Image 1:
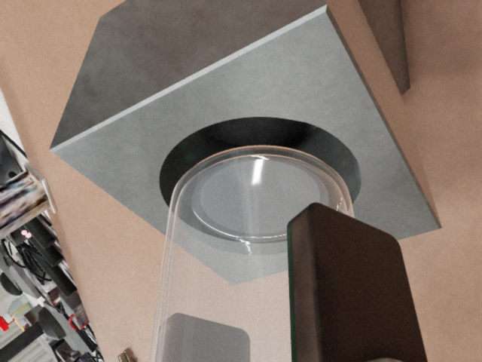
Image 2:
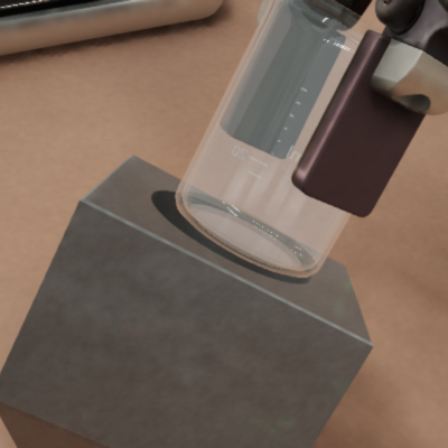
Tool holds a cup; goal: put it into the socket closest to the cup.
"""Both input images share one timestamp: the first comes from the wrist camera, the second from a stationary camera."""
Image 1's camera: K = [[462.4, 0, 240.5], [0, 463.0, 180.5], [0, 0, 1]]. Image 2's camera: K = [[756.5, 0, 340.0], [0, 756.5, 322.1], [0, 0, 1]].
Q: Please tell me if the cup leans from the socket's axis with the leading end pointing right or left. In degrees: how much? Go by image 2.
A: 0°
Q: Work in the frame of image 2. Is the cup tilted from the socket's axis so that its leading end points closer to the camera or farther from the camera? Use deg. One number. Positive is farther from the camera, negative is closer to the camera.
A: -1
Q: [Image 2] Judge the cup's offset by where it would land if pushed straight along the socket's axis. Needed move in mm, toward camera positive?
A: -1.4 mm
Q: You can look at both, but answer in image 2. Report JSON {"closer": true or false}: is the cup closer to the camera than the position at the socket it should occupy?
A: {"closer": true}
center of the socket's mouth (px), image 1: (259, 190)
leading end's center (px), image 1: (259, 199)
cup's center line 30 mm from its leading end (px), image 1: (262, 314)
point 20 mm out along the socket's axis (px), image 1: (260, 263)
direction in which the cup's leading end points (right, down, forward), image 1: [0.00, -0.77, 0.64]
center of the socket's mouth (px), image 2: (234, 235)
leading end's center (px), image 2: (243, 241)
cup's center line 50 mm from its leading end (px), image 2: (333, 73)
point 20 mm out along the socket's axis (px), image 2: (268, 171)
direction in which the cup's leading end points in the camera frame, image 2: [-0.50, 0.83, 0.25]
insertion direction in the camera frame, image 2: [-0.49, 0.83, 0.27]
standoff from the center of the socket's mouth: 0.3 mm
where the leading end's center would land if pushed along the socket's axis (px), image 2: (242, 242)
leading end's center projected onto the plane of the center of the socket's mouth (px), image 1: (259, 198)
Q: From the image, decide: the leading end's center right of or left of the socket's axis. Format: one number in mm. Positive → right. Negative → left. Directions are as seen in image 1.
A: -0.1
